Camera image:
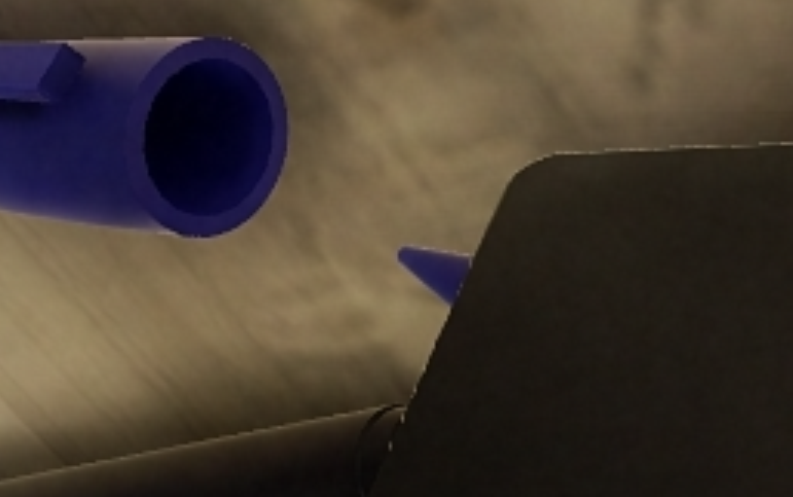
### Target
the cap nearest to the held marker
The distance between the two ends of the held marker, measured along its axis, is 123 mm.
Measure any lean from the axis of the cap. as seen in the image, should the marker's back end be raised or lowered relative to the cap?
it should be raised.
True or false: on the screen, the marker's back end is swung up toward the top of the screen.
False
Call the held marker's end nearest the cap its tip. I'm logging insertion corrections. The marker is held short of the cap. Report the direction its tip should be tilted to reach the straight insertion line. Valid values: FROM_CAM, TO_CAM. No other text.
TO_CAM
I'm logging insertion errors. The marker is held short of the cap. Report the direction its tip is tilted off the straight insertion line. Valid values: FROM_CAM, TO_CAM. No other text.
FROM_CAM
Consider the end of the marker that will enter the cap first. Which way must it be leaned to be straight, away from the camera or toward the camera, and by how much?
Toward the camera, 4°
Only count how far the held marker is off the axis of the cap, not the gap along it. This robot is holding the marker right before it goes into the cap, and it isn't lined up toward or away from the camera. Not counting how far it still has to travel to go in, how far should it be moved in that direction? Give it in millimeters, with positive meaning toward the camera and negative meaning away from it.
+7.6 mm
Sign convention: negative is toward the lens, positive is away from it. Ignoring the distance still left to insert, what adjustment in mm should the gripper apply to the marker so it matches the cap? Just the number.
-7.6
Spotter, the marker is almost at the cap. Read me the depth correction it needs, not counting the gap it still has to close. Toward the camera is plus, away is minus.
+7.6 mm
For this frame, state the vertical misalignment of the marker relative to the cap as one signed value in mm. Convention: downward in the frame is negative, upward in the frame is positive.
-5.8 mm
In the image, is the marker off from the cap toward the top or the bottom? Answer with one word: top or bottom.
bottom
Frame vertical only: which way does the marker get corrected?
Toward the top
